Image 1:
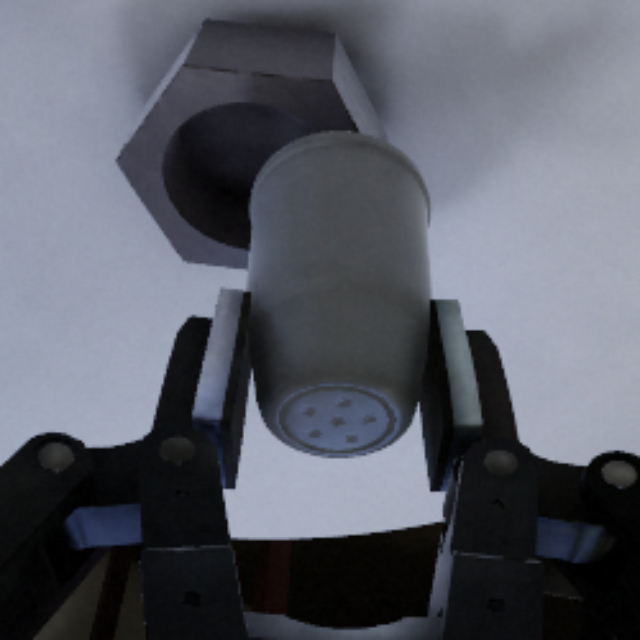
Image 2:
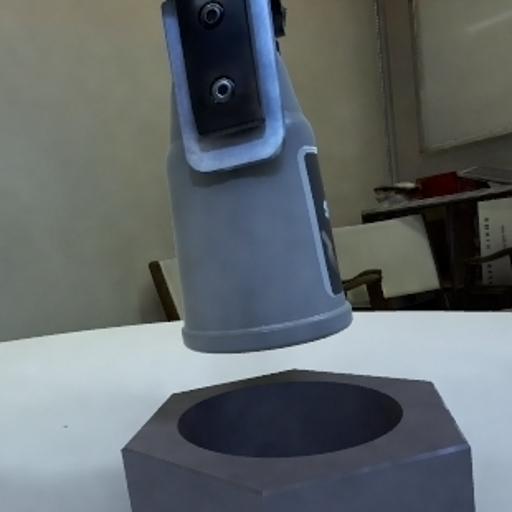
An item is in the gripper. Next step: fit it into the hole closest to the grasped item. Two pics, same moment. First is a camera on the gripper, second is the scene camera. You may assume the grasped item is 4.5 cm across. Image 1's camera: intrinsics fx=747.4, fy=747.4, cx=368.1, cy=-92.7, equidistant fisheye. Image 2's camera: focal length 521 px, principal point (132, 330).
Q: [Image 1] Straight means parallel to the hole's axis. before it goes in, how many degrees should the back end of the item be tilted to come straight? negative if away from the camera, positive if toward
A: -2°
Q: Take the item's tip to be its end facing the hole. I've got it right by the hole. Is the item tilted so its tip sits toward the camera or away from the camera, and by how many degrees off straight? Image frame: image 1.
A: Tip away from the camera, 2°
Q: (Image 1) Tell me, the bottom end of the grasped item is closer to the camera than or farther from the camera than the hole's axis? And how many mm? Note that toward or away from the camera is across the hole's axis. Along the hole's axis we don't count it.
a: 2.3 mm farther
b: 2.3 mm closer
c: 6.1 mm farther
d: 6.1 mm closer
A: d
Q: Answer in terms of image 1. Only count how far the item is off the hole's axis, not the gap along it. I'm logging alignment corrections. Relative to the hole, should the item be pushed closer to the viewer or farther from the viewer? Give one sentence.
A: It should be pushed farther from the viewer.
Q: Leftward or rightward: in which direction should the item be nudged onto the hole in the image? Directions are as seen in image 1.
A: Leftward
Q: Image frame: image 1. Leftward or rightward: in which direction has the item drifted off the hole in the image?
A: Rightward
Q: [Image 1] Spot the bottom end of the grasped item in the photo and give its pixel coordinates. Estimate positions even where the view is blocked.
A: (340, 205)
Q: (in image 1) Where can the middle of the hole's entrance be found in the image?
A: (251, 181)
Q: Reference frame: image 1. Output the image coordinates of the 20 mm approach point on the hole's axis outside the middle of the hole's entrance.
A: (241, 225)
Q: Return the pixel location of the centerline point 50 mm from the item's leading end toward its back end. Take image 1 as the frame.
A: (338, 341)
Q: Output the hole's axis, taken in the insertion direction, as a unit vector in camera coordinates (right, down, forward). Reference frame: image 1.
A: [-0.02, -0.23, 0.97]
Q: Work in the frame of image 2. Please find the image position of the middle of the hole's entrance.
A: (283, 412)
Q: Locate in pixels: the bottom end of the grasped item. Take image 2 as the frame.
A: (265, 334)
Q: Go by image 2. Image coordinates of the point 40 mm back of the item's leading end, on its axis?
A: (242, 186)
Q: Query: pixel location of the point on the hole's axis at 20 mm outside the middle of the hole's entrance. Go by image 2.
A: (272, 328)
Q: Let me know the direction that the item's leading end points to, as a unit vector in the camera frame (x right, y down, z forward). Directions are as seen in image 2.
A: [0.19, 0.97, 0.14]
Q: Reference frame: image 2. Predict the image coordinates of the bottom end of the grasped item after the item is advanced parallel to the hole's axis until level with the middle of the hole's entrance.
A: (271, 383)
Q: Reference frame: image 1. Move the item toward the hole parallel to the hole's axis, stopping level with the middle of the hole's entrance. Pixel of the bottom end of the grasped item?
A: (341, 174)
